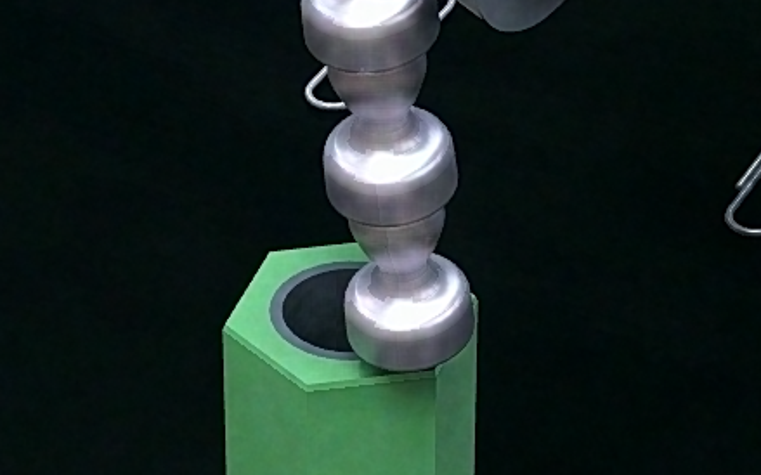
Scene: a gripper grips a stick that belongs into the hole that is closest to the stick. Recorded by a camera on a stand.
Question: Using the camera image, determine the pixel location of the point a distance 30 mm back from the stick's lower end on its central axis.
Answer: (374, 49)

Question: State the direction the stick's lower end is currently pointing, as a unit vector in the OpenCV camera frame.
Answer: [0.10, 0.71, 0.69]

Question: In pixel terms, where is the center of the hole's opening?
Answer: (350, 309)

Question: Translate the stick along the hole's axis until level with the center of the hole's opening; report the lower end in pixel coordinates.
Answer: (411, 354)

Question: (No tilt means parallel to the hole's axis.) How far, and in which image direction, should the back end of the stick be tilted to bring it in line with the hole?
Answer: 6° to the right

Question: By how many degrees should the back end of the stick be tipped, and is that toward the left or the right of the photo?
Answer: 6°, toward the right.

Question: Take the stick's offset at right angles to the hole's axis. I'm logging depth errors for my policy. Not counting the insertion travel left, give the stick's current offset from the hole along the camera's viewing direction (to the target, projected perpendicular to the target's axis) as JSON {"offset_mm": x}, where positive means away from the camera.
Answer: {"offset_mm": -6.1}

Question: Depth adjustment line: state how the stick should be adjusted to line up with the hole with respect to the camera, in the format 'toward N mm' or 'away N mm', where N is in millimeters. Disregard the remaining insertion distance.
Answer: away 6.1 mm

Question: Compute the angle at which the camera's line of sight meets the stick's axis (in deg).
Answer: 48°

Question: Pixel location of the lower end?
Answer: (411, 330)

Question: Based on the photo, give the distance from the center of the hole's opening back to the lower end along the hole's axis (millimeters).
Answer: 2.5 mm

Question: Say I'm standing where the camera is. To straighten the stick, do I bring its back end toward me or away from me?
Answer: Away

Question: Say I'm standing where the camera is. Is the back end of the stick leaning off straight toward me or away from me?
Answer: Toward

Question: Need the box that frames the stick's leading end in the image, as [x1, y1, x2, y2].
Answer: [347, 288, 475, 374]

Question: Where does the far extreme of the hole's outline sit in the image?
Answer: (351, 268)

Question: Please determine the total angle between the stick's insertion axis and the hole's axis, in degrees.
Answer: 7°

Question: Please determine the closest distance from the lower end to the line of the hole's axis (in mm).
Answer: 8.0 mm
